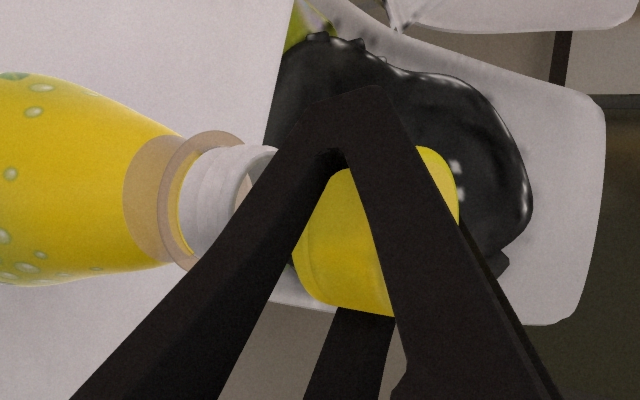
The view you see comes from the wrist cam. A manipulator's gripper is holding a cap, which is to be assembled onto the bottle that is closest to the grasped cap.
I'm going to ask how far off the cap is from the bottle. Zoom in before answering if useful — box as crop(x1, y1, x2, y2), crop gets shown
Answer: crop(130, 70, 420, 360)
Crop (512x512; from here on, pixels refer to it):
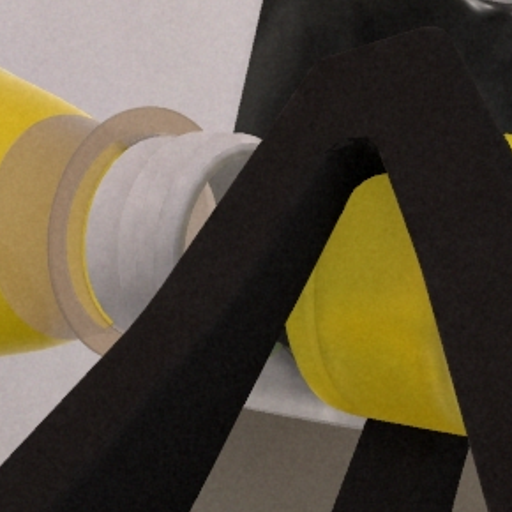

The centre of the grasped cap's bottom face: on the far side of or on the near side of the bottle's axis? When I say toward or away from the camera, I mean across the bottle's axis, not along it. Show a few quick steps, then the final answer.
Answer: Leading end at (371, 266), bottle at (247, 248)
Gap along the axis ≈ 19.3 mm
Pushed straight on, it lands at (233, 248)
Its miss has a component of 13.8 px to the near side
Scale that way ≈ 5.46 px/mm
Offset = 13.8 / 5.46 = 2.5 mm
So: Near side

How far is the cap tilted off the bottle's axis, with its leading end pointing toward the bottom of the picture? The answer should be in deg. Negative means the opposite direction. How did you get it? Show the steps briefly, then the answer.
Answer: Leading end at (371, 266)
10 mm back along its center line: (452, 278)
If it were straight, that would be at (453, 276)
The difference has a component of 2.2 px toward the bottom of the picture
At about 9.88 px/mm, that's 2.2 / 9.88 = 0.2 mm
Its back end leans asin(0.2 / 10) = 1° that way, so its leading end points toward the top of the picture
So: -1
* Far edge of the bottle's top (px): (310, 256)
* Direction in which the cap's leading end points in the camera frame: [-0.80, -0.11, 0.59]
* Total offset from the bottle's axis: 2.5 mm
